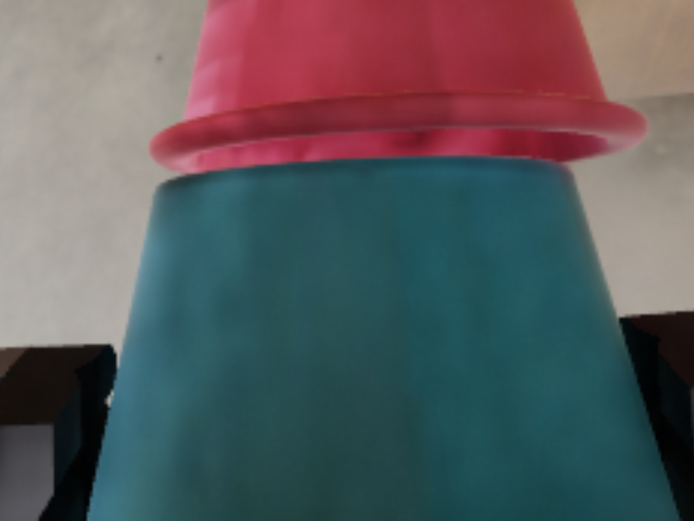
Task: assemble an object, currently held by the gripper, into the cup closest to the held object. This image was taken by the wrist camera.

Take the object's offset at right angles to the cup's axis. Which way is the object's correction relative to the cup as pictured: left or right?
Right
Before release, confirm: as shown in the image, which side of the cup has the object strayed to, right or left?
Left
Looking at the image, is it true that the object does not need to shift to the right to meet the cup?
No
